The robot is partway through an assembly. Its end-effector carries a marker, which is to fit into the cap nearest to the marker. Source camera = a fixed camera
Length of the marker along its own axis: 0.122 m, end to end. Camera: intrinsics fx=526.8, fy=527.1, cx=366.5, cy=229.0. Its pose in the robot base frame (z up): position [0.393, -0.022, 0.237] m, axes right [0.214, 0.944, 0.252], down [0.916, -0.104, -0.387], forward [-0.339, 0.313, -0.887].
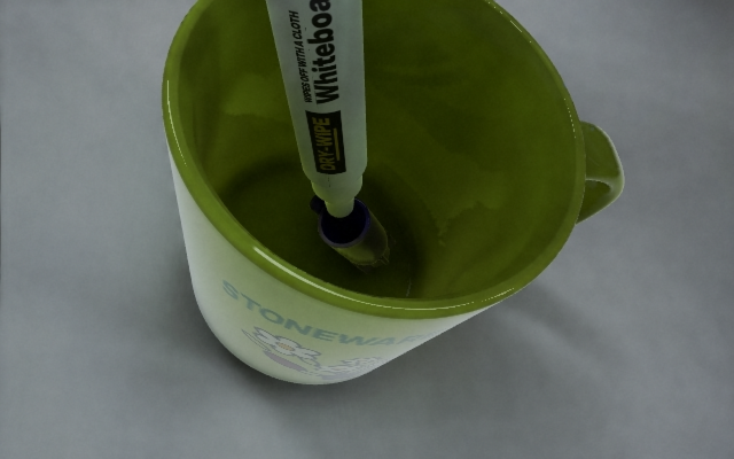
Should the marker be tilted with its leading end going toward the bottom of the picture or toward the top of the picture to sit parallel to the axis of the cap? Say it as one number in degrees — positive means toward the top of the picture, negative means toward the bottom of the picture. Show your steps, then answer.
Leading end at (341, 219)
50 mm back along its center line: (326, 96)
If it were straight, that would be at (261, 140)
The difference has a component of 41.3 px toward the top of the picture
At about 4.68 px/mm, that's 41.3 / 4.68 = 8.8 mm
Its rear end leans asin(8.8 / 50) = 10° that way, so its leading end points toward the bottom of the picture
Answer: 10
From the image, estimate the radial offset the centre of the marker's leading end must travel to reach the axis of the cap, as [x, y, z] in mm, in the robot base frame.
[-0.1, -0.2, -0.1]
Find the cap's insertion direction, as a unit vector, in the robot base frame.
[0.00, 0.51, -0.86]
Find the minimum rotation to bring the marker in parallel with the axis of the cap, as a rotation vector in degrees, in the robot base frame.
[16, 6, 4]
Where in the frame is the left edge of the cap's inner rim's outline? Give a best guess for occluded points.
(321, 223)
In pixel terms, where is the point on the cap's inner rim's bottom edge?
(342, 244)
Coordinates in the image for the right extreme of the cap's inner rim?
(365, 219)
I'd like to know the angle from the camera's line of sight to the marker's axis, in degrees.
28°
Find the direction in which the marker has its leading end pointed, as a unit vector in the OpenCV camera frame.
[0.02, 0.46, 0.89]
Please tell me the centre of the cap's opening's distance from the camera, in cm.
14.9 cm
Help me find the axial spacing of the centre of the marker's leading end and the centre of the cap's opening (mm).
2.1 mm
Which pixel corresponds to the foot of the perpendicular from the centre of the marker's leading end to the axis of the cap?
(340, 219)
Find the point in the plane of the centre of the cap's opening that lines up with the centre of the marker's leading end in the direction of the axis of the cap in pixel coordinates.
(344, 221)
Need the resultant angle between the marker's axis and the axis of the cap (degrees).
17°
